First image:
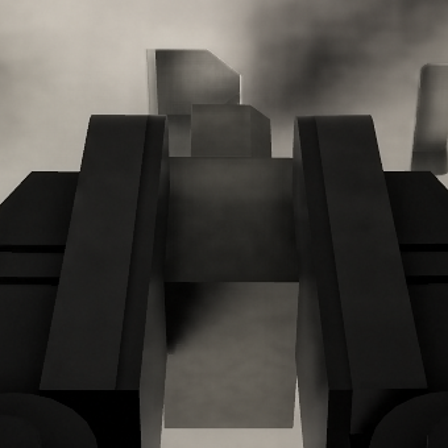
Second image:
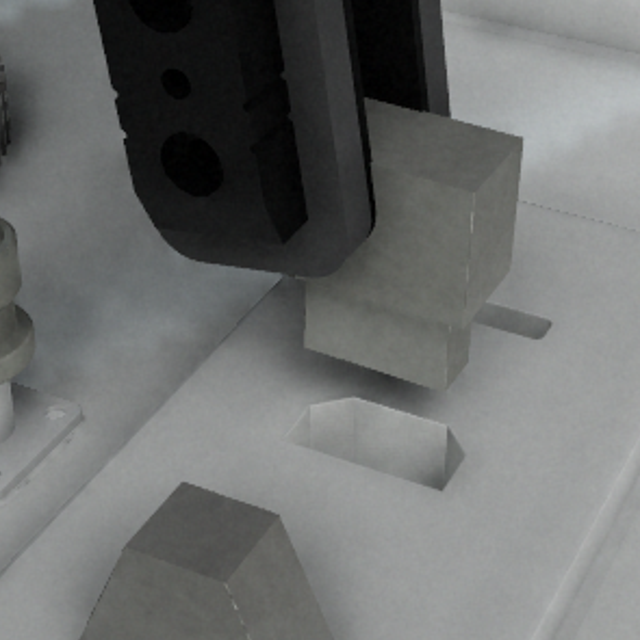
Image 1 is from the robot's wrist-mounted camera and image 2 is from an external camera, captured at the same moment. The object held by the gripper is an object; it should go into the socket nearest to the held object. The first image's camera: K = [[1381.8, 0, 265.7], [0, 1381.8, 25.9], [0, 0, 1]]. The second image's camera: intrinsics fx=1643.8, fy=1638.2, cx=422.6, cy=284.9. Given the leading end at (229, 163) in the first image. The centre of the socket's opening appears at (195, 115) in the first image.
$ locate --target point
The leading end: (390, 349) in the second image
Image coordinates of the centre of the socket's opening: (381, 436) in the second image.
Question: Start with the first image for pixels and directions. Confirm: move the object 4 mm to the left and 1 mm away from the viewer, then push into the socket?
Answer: Yes. It's already straight, so go ahead.
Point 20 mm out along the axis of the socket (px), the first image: (190, 247)
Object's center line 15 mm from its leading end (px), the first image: (230, 269)
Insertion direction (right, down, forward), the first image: [-0.01, -0.61, 0.79]
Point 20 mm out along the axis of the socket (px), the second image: (386, 283)
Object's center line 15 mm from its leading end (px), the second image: (396, 230)
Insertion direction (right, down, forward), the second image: [-0.04, 0.83, 0.56]
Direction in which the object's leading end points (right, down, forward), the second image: [-0.06, 0.83, 0.55]
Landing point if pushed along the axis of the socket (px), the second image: (387, 414)
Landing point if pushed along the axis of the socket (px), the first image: (230, 108)
